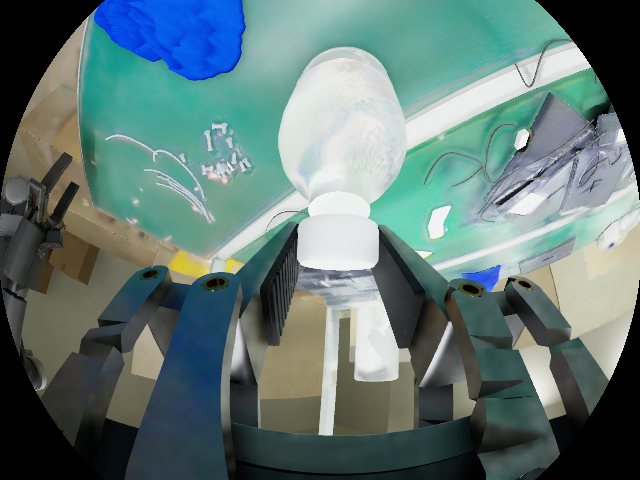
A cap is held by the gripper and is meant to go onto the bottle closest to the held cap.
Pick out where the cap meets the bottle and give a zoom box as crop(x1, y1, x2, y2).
crop(260, 130, 410, 280)
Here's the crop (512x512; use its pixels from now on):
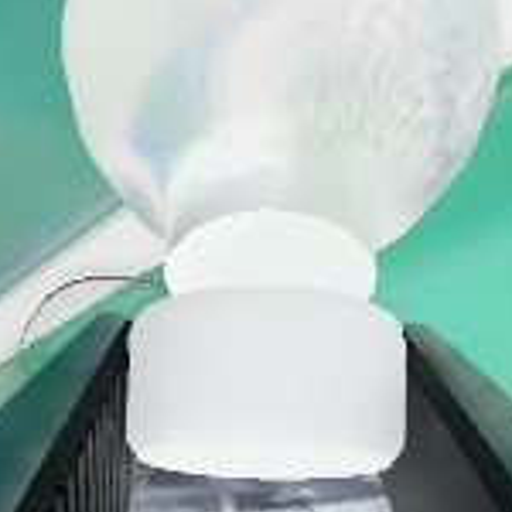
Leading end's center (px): x=267, y=334
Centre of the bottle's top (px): x=270, y=280
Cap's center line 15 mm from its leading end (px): x=264, y=447
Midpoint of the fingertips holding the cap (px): x=262, y=388
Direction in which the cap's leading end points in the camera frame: [0.04, -0.97, 0.25]
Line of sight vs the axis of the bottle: 53°
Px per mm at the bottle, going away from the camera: 4.2
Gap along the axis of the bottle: 10.8 mm
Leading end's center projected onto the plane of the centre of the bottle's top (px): x=268, y=268
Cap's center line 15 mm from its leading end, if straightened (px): x=265, y=438
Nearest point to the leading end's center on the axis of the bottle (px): x=269, y=344

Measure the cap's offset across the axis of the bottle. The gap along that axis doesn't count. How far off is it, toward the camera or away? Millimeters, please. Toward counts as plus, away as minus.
+2.7 mm

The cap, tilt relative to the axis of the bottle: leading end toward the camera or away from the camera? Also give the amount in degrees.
Toward, 15°

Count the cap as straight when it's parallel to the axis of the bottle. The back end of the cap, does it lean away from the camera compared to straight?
Yes
